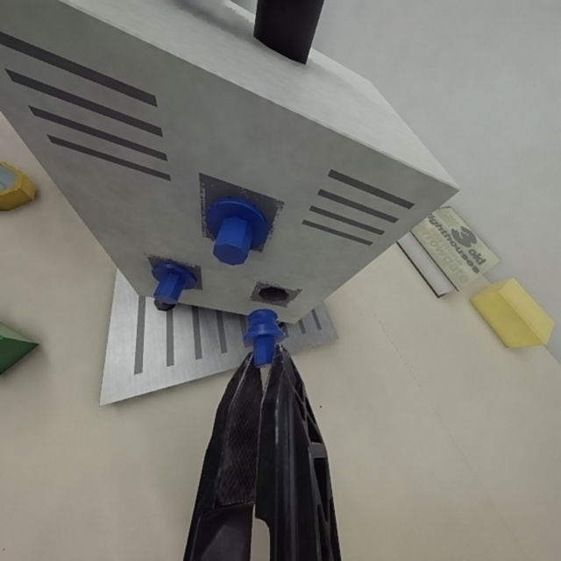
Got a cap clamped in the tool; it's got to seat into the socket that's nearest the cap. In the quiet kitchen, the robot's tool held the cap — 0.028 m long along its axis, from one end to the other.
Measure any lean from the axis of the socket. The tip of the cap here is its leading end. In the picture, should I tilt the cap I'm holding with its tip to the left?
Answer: No
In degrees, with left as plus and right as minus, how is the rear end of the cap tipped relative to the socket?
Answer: -11°
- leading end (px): (262, 314)
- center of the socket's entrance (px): (273, 295)
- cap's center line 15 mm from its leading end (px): (264, 339)
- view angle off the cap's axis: 66 degrees
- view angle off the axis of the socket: 62 degrees
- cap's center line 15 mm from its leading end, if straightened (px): (258, 340)
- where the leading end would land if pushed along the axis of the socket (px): (264, 293)
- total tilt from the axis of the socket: 11 degrees
